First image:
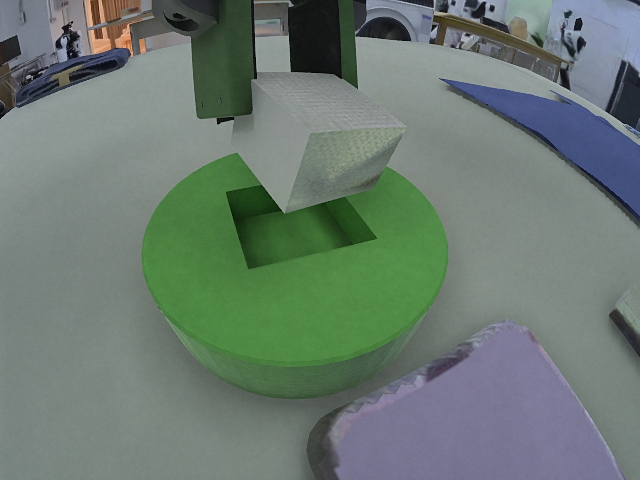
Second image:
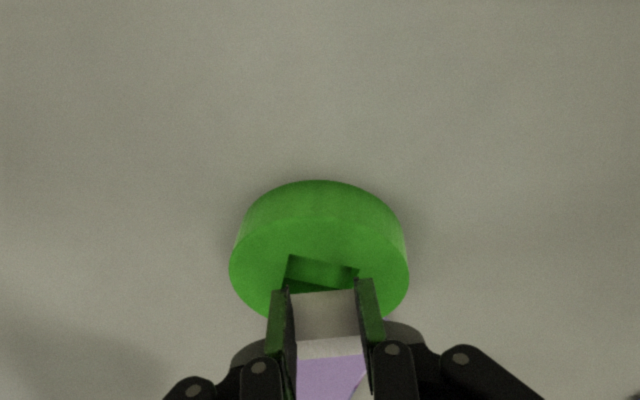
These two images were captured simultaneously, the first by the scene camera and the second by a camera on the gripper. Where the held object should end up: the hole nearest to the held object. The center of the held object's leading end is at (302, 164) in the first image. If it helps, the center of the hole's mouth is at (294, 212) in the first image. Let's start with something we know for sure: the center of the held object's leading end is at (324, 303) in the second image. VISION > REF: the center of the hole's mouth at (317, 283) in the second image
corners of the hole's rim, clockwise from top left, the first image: (226, 191), (330, 173), (377, 238), (243, 270)
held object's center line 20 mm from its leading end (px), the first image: (326, 98)
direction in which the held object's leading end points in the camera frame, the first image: [-0.30, 0.61, 0.74]
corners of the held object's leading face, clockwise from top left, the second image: (289, 294), (357, 288), (354, 311), (294, 317)
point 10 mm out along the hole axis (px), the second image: (316, 300)
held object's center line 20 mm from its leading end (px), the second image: (328, 347)
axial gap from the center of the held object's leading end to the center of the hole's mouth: 13 mm
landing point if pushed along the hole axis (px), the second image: (325, 280)
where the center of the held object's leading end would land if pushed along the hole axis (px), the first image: (302, 204)

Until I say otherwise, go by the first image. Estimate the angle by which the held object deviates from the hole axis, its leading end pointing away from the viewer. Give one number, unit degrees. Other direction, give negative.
6.7

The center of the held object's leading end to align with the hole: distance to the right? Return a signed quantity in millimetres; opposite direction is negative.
-2

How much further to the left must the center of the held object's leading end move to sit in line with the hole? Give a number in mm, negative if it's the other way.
2

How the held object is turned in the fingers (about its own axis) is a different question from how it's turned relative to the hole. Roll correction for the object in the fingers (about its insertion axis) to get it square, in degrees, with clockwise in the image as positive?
-2.8°

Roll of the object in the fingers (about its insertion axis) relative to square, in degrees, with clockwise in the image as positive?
2.8°

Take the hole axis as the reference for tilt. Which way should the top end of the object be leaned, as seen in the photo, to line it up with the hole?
Left

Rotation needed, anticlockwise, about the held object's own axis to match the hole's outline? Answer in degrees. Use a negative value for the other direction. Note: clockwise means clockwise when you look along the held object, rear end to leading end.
-16.0

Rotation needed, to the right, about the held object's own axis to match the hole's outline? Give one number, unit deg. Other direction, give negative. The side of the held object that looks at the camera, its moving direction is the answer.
-16.0

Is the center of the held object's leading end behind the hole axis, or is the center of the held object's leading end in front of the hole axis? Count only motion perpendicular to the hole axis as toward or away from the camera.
behind

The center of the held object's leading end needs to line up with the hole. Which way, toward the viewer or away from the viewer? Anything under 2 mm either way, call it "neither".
toward

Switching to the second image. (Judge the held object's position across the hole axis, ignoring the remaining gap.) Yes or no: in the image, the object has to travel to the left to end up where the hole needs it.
Yes

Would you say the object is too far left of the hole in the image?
No
